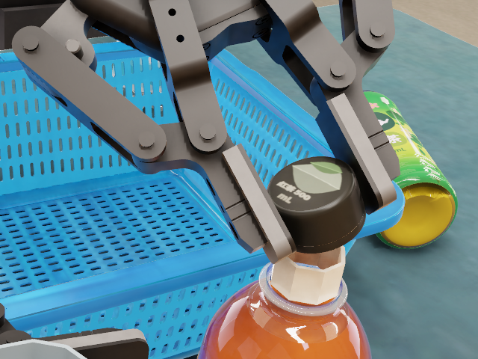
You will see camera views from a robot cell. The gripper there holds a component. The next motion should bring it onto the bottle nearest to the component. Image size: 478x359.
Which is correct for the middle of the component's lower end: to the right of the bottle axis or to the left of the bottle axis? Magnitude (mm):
Right, 0.7 mm

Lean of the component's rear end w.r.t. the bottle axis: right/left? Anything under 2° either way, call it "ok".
Left

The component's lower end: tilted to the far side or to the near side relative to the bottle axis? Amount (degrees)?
Far side, 12°

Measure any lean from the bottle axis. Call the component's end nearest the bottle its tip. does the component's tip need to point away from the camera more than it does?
no

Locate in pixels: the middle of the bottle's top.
[311, 249]

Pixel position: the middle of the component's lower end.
[320, 221]

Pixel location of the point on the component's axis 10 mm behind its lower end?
[314, 199]

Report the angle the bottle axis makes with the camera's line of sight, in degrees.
55°

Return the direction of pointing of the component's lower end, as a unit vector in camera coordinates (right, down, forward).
[0.27, 0.76, 0.59]

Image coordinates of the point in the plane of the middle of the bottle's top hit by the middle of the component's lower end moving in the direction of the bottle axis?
[313, 253]
